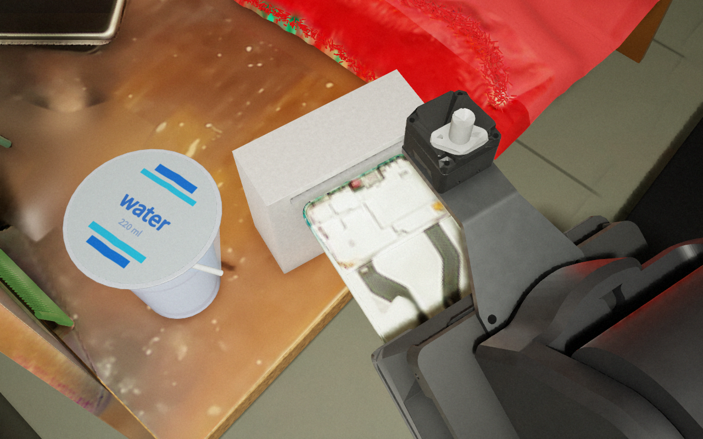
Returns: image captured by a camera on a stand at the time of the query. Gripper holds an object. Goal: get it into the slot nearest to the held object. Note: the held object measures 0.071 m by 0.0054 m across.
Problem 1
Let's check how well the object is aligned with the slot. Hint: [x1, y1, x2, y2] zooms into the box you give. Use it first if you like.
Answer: [200, 50, 480, 330]
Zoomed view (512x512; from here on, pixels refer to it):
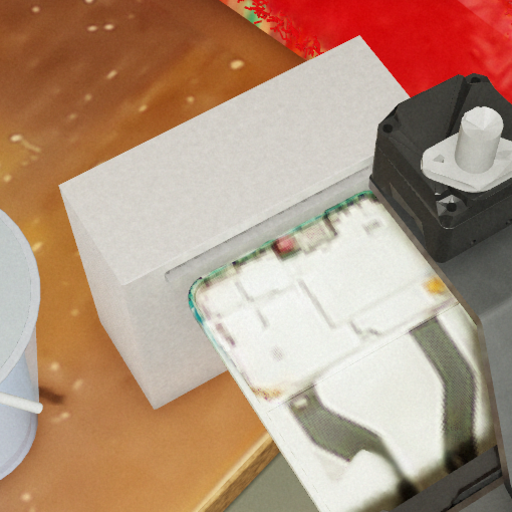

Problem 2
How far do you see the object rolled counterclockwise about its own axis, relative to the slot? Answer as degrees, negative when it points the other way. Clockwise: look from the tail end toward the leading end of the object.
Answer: -0.7

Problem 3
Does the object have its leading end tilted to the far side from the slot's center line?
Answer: No

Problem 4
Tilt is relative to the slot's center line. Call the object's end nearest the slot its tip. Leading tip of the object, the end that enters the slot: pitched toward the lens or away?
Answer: Toward the lens

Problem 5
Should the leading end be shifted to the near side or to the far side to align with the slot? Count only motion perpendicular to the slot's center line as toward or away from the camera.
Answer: Near side

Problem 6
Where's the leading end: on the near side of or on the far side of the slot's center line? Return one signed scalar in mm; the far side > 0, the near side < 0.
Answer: 9.0

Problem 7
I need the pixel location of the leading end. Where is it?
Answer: [280, 236]

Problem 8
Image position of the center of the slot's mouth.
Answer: [272, 222]

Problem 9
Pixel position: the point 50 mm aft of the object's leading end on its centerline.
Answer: [371, 368]

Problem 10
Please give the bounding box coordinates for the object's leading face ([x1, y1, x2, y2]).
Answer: [188, 185, 369, 289]

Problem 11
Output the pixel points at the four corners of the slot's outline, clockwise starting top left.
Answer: [164, 272], [375, 162], [374, 174], [166, 284]

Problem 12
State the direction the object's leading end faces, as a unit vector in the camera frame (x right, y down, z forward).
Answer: [-0.52, -0.78, 0.35]

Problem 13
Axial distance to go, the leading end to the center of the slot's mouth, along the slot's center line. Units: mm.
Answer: 1.0 mm

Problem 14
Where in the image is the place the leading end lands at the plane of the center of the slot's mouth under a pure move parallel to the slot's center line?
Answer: [278, 234]

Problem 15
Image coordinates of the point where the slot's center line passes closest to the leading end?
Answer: [273, 224]

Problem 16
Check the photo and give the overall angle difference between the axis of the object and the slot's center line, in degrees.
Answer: 3.6 deg
